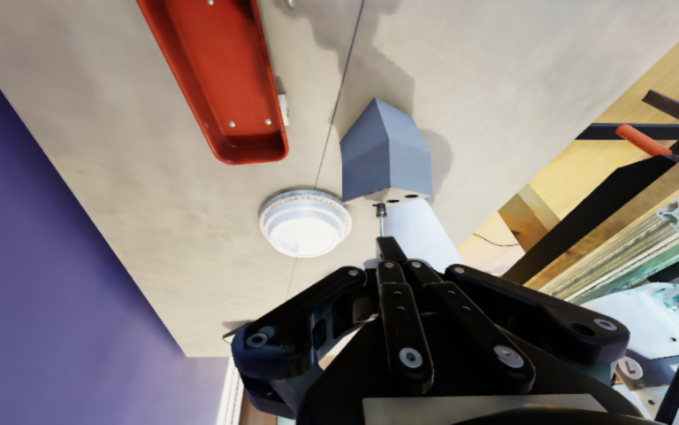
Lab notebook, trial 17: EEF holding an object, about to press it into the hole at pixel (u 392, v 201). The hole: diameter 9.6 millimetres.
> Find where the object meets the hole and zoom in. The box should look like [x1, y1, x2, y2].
[340, 170, 440, 270]
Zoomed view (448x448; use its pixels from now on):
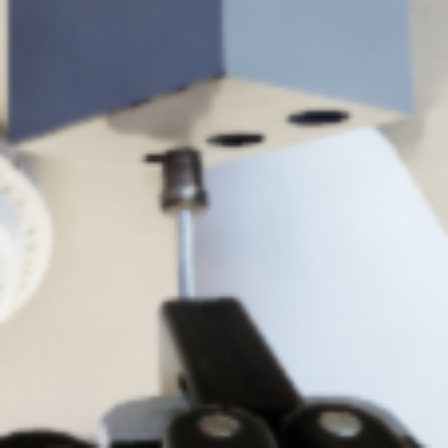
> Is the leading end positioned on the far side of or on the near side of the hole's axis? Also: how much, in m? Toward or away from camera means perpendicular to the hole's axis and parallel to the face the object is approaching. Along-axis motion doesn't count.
Hard to tell from this view: probably between 0.0130 m to the near side and 0.0000 m. I'd look again from closer, or from another side.
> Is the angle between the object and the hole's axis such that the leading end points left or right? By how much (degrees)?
left, 2 degrees
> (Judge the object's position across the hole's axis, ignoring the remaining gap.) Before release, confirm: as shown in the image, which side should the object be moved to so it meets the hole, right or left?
Right
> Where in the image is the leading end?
(181, 155)
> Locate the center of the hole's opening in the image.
(235, 140)
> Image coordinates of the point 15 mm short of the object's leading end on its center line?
(186, 245)
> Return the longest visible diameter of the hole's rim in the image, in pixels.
61 px
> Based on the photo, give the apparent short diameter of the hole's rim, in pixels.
13 px
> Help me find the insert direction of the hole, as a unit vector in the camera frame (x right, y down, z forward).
[0.01, -0.98, 0.18]
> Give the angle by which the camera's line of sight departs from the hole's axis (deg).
77 degrees
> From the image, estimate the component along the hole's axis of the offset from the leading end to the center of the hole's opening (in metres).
0.0031 m
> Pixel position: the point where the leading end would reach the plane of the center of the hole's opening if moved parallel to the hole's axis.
(181, 136)
